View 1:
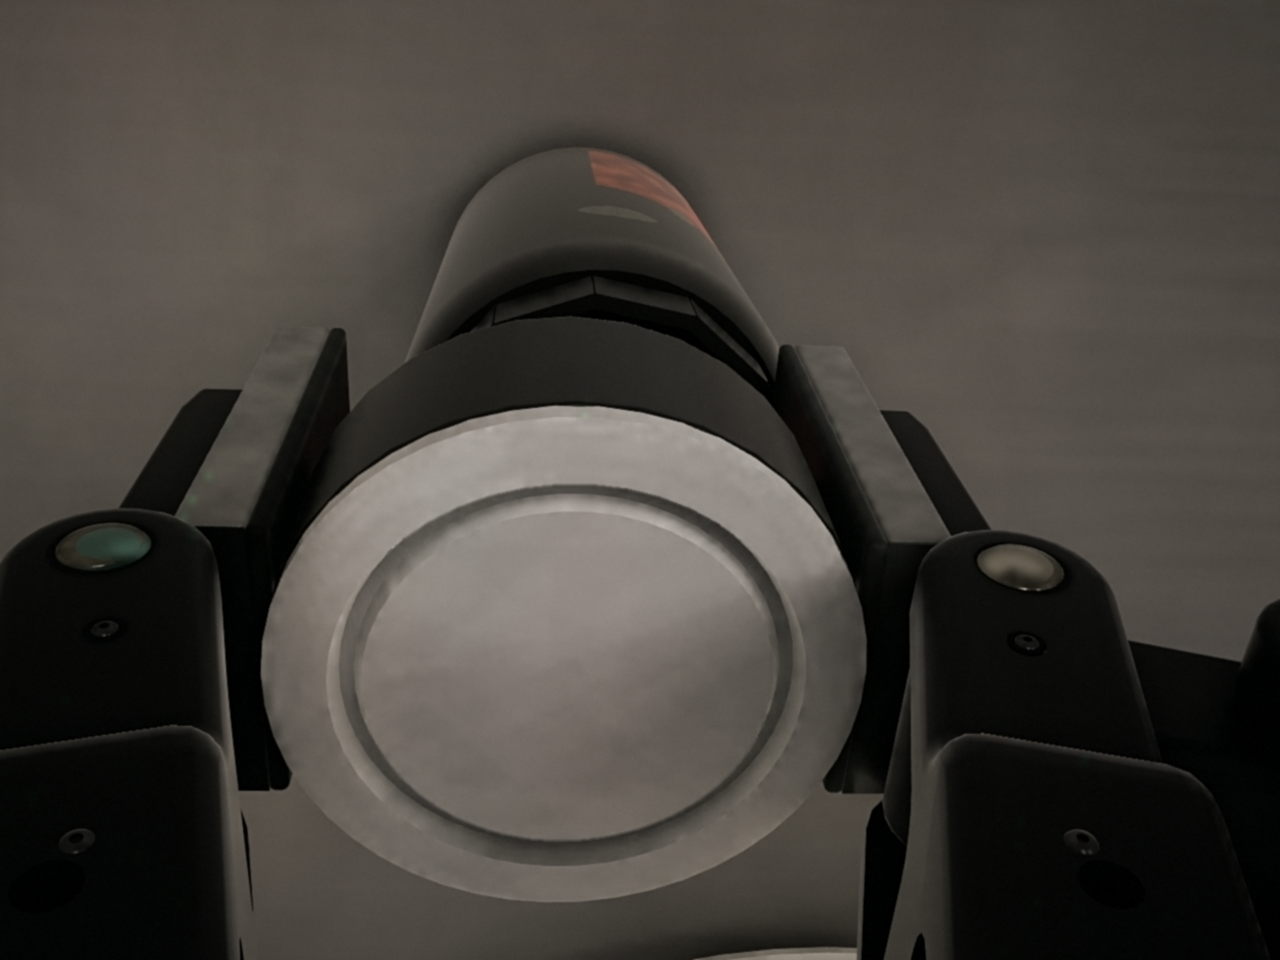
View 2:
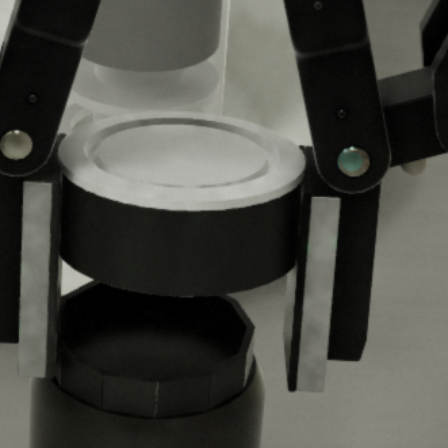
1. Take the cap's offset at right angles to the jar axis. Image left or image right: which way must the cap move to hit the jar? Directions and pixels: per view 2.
Image left

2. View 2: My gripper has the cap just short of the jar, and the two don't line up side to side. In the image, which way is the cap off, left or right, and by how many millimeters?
Right, 4 mm

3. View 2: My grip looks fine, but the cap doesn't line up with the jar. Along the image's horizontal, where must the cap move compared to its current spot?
To the left of it.

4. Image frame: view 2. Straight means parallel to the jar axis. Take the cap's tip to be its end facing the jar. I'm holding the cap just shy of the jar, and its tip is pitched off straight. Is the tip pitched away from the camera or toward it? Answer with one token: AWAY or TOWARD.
TOWARD

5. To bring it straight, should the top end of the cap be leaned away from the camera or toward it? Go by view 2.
Lean it 6 degrees toward the camera.
